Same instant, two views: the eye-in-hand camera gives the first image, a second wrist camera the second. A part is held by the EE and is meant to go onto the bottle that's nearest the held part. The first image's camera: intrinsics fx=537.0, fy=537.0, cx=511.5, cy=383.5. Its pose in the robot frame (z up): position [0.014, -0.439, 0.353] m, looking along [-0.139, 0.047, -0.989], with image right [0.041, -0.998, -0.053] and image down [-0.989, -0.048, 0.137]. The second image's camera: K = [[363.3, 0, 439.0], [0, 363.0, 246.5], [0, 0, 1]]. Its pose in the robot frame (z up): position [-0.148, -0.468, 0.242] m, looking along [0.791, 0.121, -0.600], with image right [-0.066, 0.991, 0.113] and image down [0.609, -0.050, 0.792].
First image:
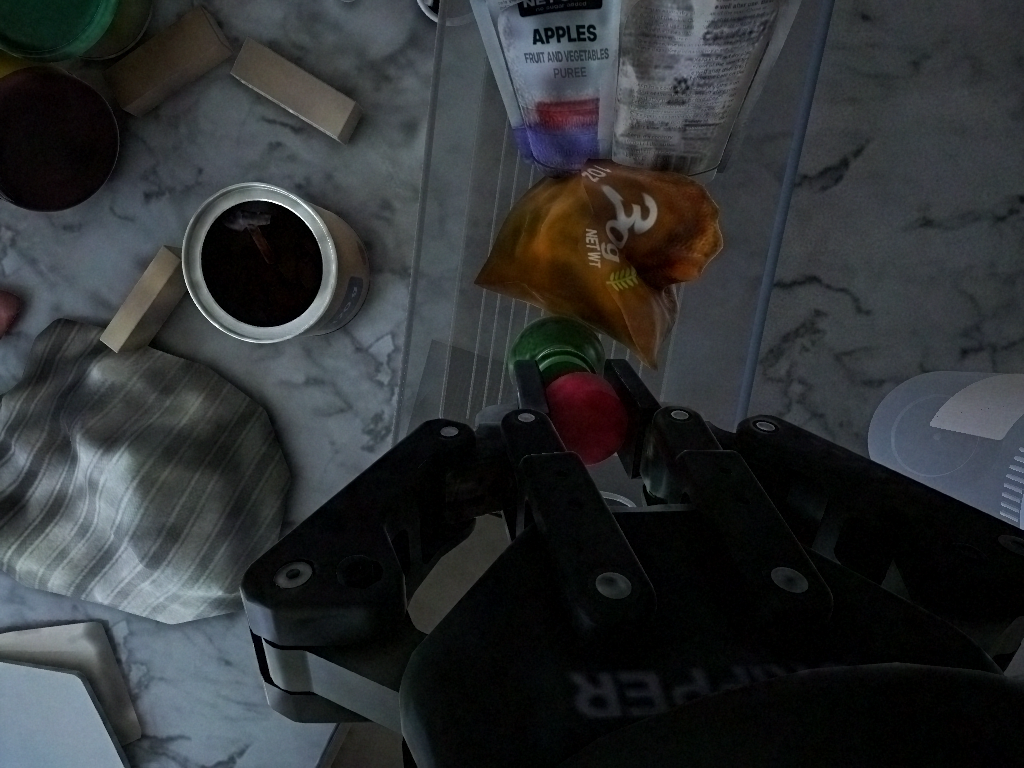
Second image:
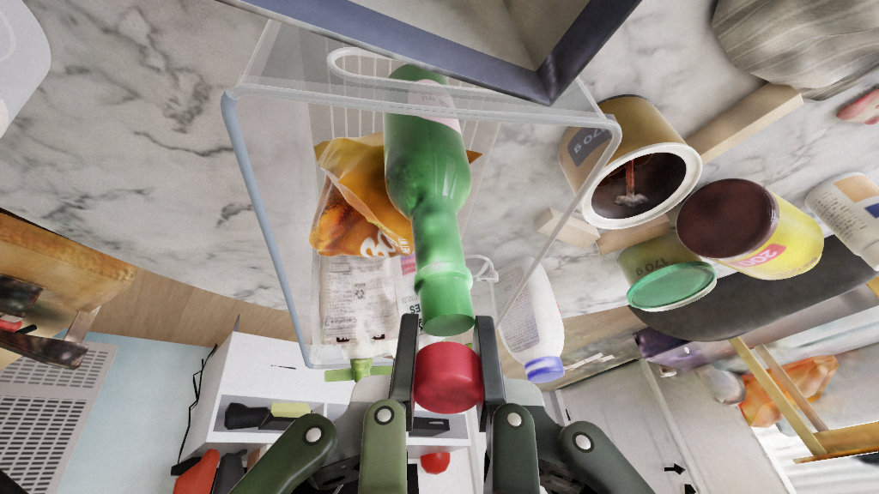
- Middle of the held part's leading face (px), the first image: (577, 408)

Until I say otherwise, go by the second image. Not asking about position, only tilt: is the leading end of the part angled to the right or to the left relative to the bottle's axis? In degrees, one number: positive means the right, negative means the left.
+7
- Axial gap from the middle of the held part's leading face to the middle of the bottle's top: 15 mm
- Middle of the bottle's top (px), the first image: (564, 393)
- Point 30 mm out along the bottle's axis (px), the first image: (569, 410)
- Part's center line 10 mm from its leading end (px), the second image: (446, 386)
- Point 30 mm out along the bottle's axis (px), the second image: (459, 404)

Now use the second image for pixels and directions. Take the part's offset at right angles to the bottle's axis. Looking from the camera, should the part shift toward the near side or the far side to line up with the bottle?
Far side
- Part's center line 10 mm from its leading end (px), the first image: (584, 424)
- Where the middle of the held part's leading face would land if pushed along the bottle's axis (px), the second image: (441, 324)

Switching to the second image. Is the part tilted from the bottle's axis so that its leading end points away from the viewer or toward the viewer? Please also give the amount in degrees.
18° away

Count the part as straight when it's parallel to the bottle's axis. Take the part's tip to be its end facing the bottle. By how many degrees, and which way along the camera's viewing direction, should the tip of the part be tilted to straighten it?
18° toward the camera
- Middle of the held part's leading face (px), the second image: (446, 362)
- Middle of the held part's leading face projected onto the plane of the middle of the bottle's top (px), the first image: (573, 399)
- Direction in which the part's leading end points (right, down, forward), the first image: [-0.10, -0.42, 0.90]
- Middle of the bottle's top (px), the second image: (448, 326)
